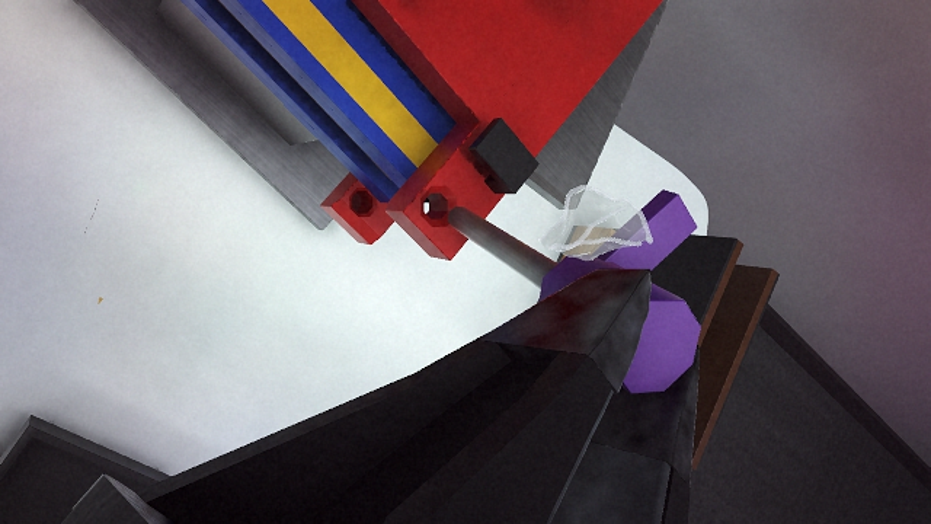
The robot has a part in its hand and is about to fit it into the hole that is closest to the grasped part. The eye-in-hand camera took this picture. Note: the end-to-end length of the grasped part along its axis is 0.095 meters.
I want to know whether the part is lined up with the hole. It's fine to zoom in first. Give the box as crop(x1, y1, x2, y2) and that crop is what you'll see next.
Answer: crop(370, 120, 520, 270)
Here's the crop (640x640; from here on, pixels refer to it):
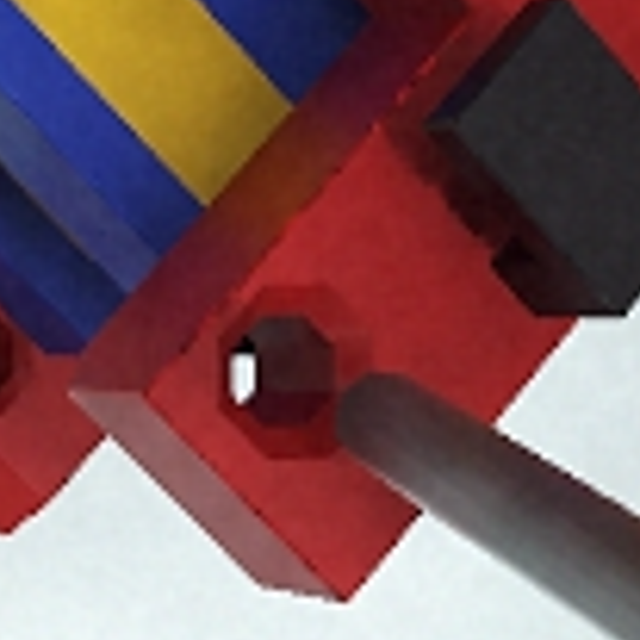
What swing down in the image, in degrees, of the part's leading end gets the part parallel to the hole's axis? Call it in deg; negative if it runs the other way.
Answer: 11
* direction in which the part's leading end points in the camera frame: [-0.36, -0.29, 0.89]
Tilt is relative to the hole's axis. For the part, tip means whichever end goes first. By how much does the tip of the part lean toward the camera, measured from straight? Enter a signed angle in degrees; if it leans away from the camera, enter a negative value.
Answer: -7°
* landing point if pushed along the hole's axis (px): (349, 400)
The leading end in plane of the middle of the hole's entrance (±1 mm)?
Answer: yes
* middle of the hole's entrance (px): (297, 371)
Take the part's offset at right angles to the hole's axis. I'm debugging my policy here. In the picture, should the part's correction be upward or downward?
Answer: Upward
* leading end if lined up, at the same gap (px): (301, 372)
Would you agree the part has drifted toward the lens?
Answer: No
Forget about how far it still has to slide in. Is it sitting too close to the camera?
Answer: No
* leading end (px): (353, 400)
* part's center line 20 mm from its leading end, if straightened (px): (510, 411)
